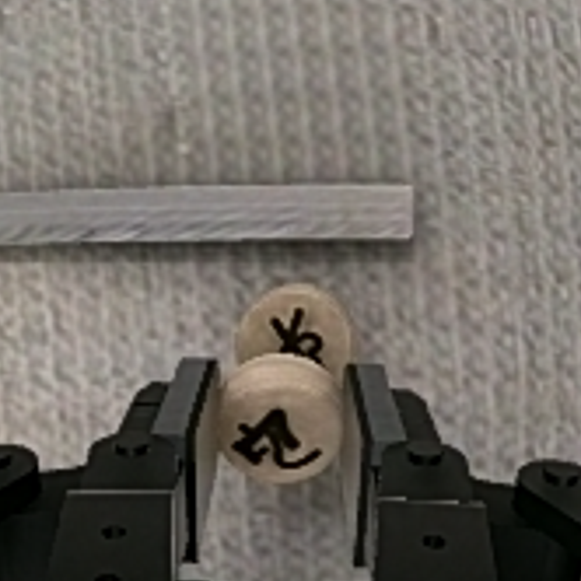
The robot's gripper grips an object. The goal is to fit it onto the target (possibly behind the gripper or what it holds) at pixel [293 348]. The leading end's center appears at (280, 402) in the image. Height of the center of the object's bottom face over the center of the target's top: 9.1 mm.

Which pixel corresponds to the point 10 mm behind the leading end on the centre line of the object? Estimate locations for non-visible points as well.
(279, 434)
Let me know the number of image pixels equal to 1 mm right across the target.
4.9
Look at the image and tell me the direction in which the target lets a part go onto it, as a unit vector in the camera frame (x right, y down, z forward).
[0.06, -0.07, 1.00]
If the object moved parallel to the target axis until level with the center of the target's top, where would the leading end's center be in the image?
(284, 396)
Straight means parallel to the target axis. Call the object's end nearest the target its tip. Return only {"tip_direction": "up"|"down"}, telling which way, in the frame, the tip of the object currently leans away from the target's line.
{"tip_direction": "up"}
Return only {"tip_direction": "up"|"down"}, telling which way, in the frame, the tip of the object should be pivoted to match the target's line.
{"tip_direction": "down"}
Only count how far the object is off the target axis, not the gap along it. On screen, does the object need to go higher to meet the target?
Yes
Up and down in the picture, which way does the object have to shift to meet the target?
Up
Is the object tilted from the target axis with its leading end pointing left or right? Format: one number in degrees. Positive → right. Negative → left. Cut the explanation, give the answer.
-3.0
